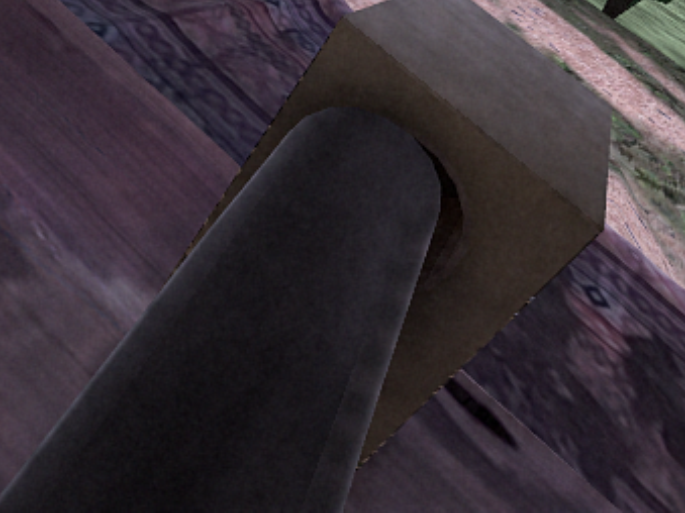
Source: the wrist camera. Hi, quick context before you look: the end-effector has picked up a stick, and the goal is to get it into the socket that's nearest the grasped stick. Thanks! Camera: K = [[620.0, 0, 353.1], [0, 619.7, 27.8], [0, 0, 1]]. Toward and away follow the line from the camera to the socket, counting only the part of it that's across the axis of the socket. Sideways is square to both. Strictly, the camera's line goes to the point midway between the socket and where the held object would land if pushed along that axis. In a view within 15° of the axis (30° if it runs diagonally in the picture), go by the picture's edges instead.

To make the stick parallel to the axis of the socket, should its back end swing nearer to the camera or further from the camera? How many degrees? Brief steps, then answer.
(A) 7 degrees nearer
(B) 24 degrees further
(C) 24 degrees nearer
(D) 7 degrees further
If it were straight, the stick would be seen about 33° from end-on
It's seen about 40° from end-on
Its back end leans 40 - 33 = 7° further from the camera, so its leading end points nearer to the camera
So: A

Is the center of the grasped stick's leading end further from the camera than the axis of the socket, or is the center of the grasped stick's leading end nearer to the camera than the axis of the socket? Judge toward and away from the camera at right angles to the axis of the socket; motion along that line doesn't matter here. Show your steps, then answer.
Leading end at (357, 181), socket at (378, 206)
Gap along the axis ≈ 5.2 mm
Pushed straight in, it lands at (371, 167)
Its miss has a component of 22.4 px nearer to the camera
Scale that way ≈ 5.96 px/mm
Offset = 22.4 / 5.96 = 3.8 mm
So: Nearer

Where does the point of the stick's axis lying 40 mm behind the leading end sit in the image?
(203, 473)

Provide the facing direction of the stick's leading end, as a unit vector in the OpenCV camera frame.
[0.31, -0.37, 0.88]
